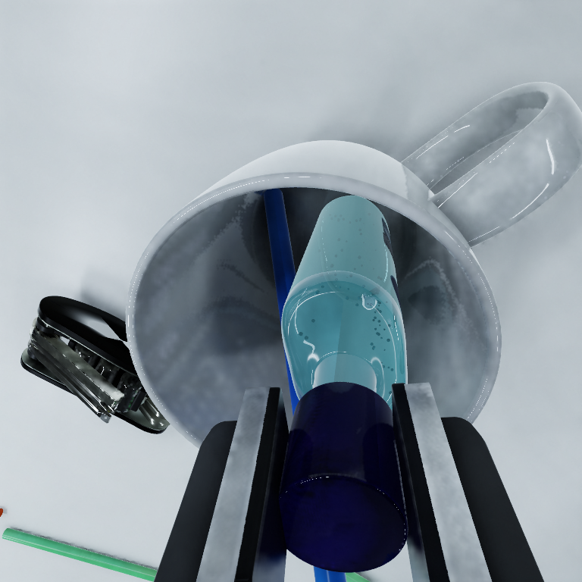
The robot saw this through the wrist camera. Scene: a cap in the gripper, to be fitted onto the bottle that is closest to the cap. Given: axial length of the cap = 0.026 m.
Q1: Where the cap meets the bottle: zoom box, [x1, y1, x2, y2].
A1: [180, 240, 510, 570]
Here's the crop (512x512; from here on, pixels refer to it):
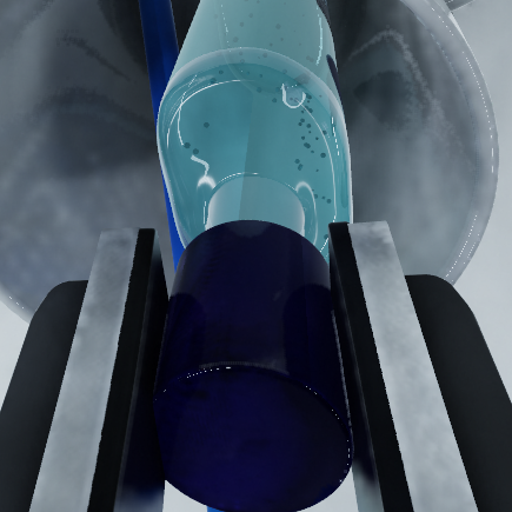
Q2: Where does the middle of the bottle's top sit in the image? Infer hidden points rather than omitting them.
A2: [256, 217]
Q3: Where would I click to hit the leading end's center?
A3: [253, 283]
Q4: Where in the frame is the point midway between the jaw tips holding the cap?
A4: [241, 291]
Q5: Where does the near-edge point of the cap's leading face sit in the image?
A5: [258, 218]
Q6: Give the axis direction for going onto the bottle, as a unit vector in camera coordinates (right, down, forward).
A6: [0.17, -0.45, 0.88]
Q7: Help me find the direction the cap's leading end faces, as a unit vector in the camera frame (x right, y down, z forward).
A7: [0.15, -0.39, 0.91]
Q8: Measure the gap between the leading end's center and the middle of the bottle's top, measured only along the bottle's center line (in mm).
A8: 13 mm
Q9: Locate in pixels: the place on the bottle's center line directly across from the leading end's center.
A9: [251, 273]
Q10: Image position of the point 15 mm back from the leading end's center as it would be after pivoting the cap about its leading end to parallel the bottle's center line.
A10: [245, 371]
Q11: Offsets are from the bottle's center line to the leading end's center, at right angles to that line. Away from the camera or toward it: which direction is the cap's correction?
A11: Toward the camera.
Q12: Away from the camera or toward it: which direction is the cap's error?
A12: Away from the camera.
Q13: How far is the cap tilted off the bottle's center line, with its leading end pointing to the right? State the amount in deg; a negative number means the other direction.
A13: -1
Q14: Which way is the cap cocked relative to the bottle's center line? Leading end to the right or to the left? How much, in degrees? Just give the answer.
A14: Left, 1 deg
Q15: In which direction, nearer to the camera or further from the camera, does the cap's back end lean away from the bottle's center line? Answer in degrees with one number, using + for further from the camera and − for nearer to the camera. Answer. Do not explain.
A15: -4
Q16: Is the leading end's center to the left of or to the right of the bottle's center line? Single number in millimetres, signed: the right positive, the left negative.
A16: 0
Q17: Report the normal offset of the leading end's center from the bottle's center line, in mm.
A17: 2 mm
